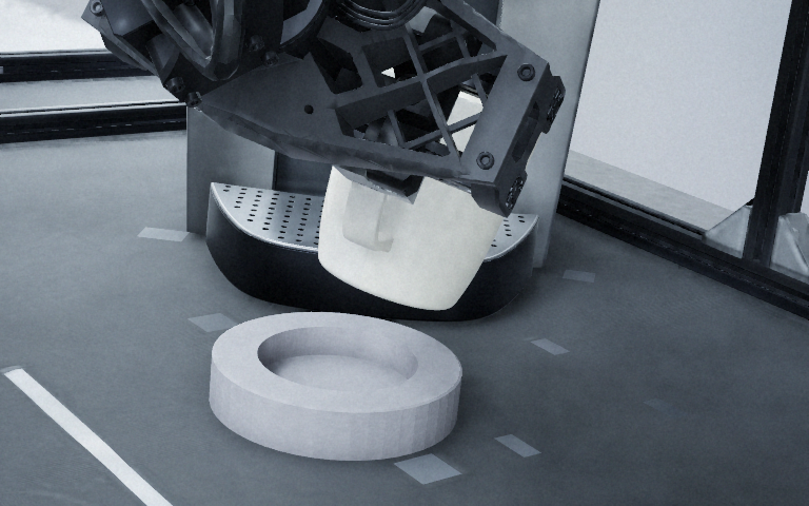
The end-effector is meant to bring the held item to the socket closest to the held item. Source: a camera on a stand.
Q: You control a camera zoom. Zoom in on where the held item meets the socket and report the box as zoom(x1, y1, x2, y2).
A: zoom(90, 26, 570, 506)
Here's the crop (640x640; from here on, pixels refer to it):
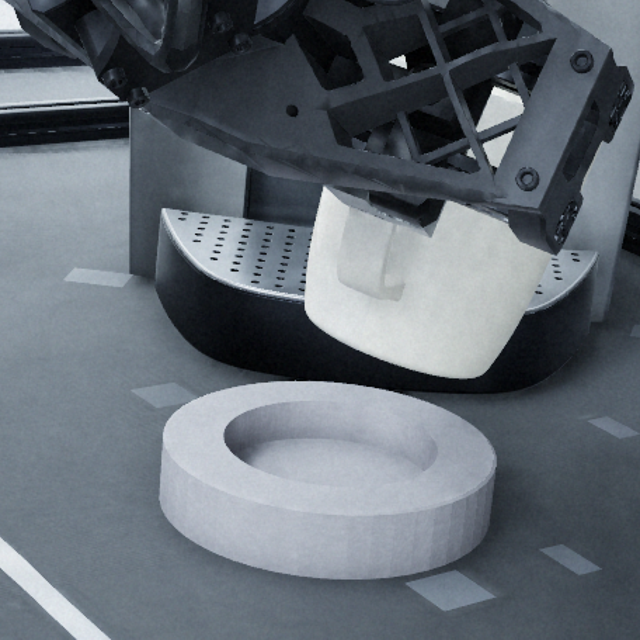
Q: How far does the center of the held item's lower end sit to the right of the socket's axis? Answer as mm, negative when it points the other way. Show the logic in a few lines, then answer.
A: Lower end at (393, 343), socket at (331, 441)
Gap along the axis ≈ 39.4 mm
Pushed straight in, it lands at (382, 458)
Its miss has a component of 52.6 px to the right
Scale that way ≈ 3.09 px/mm
Offset = 52.6 / 3.09 = 17.0 mm
Answer: 17.0
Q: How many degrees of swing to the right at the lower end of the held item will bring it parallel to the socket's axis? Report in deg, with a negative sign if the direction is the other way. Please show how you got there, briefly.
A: Lower end at (393, 343)
30 mm back along its center line: (425, 254)
If it were straight, that would be at (403, 252)
The difference has a component of 22.7 px to the right
At about 3.22 px/mm, that's 22.7 / 3.22 = 7.0 mm
Its back end leans asin(7.0 / 30) = 13° that way, so its lower end points to the left
Answer: 13
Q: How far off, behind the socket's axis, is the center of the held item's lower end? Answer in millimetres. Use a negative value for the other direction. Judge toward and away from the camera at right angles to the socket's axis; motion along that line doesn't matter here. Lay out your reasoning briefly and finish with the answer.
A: Lower end at (393, 343), socket at (331, 441)
Gap along the axis ≈ 39.4 mm
Pushed straight in, it lands at (382, 458)
Its miss has a component of 12.3 px toward the viewer
Scale that way ≈ 1.22 px/mm
Offset = 12.3 / 1.22 = 10.1 mm
Answer: -10.1
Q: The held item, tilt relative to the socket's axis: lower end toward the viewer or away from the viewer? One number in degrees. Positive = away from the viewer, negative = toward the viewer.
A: -7
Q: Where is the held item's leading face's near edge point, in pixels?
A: (395, 366)
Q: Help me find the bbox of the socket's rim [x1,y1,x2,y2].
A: [224, 400, 437, 486]
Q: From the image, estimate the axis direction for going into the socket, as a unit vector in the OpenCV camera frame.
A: [-0.10, 0.94, 0.32]
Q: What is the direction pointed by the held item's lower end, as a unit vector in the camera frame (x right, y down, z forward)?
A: [-0.33, 0.92, 0.19]
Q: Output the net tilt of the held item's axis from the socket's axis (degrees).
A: 15°
